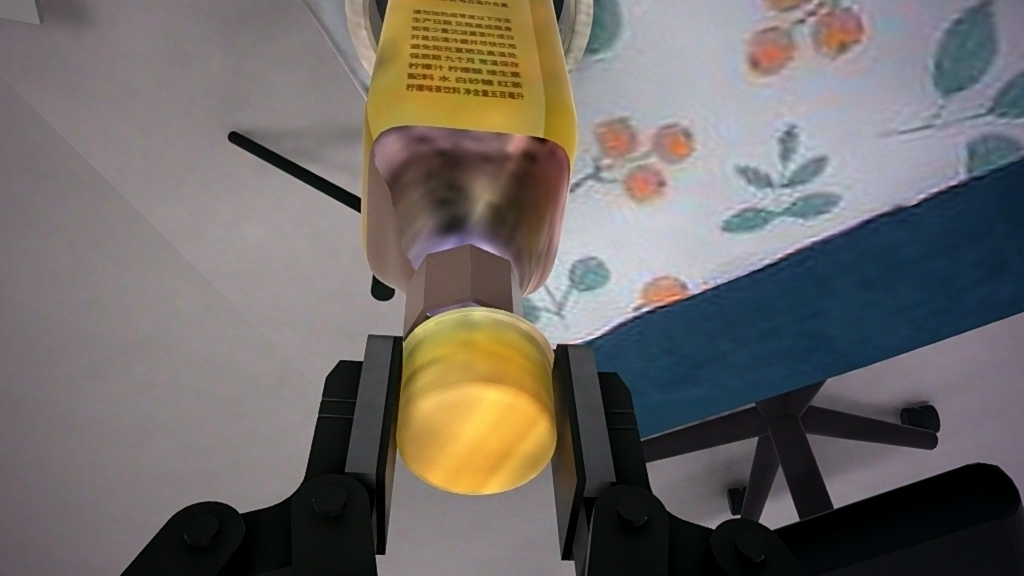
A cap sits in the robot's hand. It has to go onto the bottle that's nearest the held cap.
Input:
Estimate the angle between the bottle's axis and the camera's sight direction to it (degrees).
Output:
43 degrees

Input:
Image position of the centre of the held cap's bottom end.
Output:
[477, 366]

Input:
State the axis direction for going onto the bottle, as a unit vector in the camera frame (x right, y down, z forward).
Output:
[-0.04, -0.63, 0.77]

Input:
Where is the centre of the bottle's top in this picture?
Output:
[464, 343]

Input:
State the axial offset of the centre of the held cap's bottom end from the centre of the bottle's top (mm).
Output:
9.2 mm

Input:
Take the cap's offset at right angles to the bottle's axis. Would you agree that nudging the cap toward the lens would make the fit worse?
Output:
Yes

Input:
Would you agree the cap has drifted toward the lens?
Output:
Yes

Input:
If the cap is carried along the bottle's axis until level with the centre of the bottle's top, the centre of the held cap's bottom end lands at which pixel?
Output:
[476, 336]

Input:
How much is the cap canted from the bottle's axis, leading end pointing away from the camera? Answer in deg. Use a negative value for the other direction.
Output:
1

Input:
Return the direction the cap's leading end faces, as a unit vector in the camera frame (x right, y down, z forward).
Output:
[-0.03, -0.62, 0.79]

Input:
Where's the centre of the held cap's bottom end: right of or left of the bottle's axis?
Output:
right

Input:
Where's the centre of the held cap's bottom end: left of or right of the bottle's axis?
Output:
right

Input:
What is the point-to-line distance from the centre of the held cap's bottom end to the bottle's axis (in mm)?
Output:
3.3 mm
